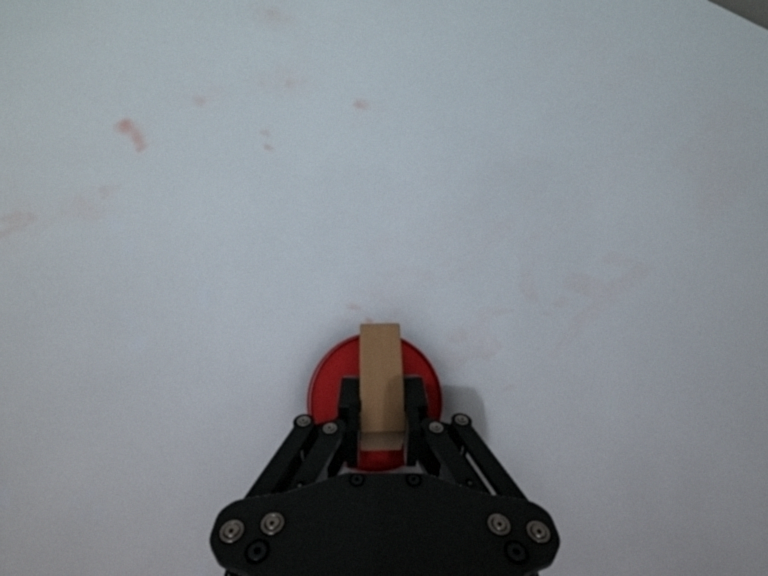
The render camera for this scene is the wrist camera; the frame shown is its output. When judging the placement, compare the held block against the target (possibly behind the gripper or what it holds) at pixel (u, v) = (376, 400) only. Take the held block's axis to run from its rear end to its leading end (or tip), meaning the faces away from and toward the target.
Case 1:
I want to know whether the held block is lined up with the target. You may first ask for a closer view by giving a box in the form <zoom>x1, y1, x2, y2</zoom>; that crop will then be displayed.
<zoom>280, 280, 540, 540</zoom>
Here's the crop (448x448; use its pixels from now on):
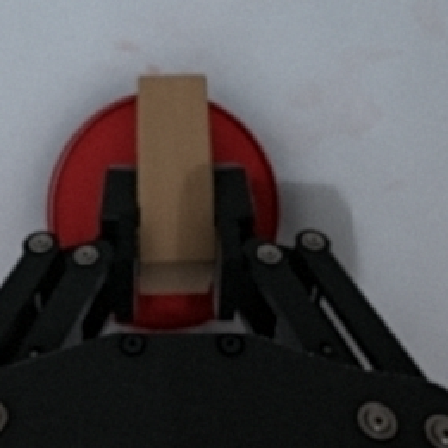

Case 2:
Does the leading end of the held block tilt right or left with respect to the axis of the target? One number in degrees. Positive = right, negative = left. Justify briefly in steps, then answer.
Leading end at [171, 204]
20 mm back along its center line: [173, 175]
If it were straight, that would be at [181, 203]
The difference has a component of 7.2 px left
At about 4.22 px/mm, that's 7.2 / 4.22 = 1.7 mm
Its rear end leans asin(1.7 / 20) = 5° that way, so its leading end points right
Answer: 5

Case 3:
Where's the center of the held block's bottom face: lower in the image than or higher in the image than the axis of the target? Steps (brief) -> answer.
Leading end at [171, 204], target at [166, 207]
Gap along the axis ≈ 9.2 mm
Pushed straight on, it lands at [167, 204]
Its miss has a component of 2.7 px up in the image
Scale that way ≈ 3.8 px/mm
Offset = 2.7 / 3.8 = 0.7 mm
Answer: Higher

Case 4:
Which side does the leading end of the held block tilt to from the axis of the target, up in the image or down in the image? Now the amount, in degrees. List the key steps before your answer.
Leading end at [171, 204]
20 mm back along its center line: [173, 175]
If it were straight, that would be at [181, 203]
The difference has a component of 27.8 px up in the image
At about 4.37 px/mm, that's 27.8 / 4.37 = 6.4 mm
Its rear end leans asin(6.4 / 20) = 19° that way, so its leading end points down in the image
Answer: 19 degrees down

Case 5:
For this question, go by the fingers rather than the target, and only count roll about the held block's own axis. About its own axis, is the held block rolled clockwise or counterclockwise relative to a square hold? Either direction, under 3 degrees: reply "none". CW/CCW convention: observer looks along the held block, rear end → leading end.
none

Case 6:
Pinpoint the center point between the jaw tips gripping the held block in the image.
[173, 183]

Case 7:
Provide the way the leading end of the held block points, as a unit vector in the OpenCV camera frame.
[-0.03, 0.55, 0.83]

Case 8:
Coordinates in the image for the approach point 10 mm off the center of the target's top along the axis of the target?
[171, 206]

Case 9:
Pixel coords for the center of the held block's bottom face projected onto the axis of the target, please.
[170, 206]
